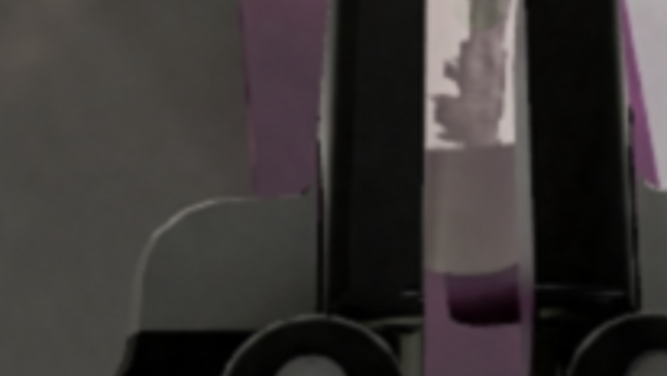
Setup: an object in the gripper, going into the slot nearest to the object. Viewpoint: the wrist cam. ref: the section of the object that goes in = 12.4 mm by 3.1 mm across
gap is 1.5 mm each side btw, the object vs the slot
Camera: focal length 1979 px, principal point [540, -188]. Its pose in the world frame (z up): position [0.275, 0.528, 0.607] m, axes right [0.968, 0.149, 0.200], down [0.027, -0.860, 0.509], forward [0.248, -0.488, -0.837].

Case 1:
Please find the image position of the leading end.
[462, 265]
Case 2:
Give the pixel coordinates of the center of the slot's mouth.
[521, 292]
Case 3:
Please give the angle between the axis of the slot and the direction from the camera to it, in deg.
16.0°
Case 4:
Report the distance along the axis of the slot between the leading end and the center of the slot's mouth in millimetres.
2 mm
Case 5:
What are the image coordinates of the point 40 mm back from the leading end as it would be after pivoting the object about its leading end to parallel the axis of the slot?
[472, 128]
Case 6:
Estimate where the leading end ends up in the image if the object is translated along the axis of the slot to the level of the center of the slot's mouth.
[462, 272]
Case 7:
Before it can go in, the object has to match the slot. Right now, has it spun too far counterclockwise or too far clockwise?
clockwise
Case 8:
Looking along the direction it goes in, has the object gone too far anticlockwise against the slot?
No
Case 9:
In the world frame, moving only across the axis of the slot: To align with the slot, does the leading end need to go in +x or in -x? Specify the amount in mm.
+x, 6 mm
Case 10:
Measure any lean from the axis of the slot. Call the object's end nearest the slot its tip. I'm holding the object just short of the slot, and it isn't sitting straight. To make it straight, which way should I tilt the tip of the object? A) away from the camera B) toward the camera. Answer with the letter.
A
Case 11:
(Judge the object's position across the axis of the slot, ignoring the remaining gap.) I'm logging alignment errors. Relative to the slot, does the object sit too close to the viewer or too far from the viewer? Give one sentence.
It sits too far from the viewer.
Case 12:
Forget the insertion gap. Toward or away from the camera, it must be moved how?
Toward the camera
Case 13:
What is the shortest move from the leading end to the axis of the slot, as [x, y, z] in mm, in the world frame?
[5.8, -0.4, 2.8]
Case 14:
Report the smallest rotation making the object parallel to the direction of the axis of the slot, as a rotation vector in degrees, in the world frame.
[6, 1, 1]
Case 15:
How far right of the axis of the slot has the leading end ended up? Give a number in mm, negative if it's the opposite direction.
-6
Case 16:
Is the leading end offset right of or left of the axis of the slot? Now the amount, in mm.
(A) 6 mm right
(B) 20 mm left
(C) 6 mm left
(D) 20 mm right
C
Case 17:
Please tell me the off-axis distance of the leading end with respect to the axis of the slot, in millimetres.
7 mm
